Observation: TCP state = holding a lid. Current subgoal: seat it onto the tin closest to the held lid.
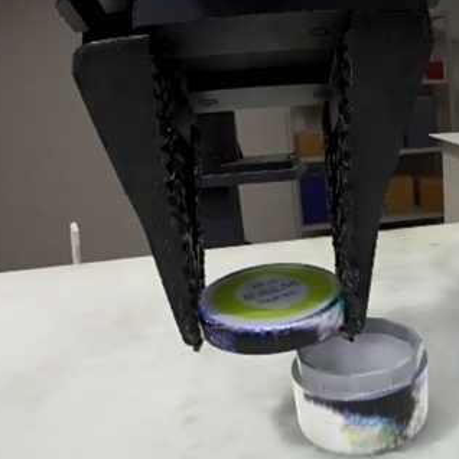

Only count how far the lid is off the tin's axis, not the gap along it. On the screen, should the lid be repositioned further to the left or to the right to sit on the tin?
It should be repositioned further to the right.

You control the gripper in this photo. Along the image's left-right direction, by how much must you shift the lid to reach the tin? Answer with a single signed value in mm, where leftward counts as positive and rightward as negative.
-23 mm

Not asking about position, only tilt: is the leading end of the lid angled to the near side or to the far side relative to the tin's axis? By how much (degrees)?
Far side, 4.2°

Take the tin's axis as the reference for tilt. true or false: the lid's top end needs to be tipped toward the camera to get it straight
false

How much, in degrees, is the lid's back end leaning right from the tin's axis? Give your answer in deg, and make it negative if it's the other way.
+1.4

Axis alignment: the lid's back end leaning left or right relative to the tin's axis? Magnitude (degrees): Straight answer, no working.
Right, 1.4°
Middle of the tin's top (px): [358, 343]
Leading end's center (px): [273, 314]
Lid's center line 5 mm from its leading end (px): [271, 297]
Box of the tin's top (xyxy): [296, 316, 421, 376]
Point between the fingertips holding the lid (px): [274, 340]
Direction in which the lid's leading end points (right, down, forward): [0.03, 0.94, 0.35]

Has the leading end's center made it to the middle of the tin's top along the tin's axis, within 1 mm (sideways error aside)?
No
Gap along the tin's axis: 11 mm
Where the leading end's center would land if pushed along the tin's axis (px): [278, 351]
